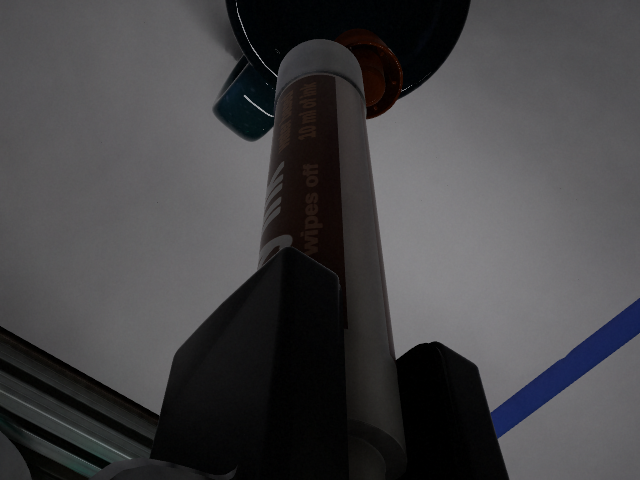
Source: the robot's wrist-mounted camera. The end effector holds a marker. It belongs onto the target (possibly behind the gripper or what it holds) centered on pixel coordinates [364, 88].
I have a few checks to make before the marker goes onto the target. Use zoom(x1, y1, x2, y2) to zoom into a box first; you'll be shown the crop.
zoom(220, 0, 430, 210)
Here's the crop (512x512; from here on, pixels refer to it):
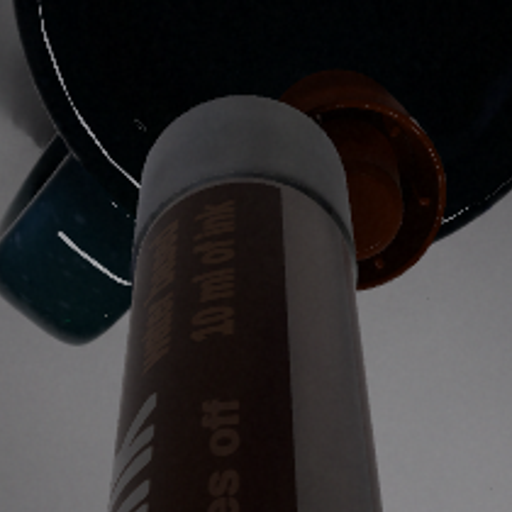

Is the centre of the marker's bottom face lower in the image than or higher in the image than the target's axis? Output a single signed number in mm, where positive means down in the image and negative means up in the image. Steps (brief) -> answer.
Leading end at (243, 194), target at (353, 215)
Gap along the axis ≈ 3.3 mm
Pushed straight on, it lands at (243, 184)
Its miss has a component of 30.3 px up in the image
Scale that way ≈ 11.15 px/mm
Offset = 30.3 / 11.15 = 2.7 mm
Final answer: -2.7

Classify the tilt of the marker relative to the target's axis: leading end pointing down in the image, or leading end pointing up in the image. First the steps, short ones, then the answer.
Leading end at (243, 194)
30 mm back along its center line: (244, 368)
If it were straight, that would be at (243, 305)
The difference has a component of 64.9 px down in the image
At about 13.41 px/mm, that's 64.9 / 13.41 = 4.8 mm
Its back end leans asin(4.8 / 30) = 9° that way, so its leading end points up in the image
Final answer: up
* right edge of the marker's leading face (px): (346, 194)
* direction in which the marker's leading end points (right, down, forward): [0.00, -0.61, 0.79]
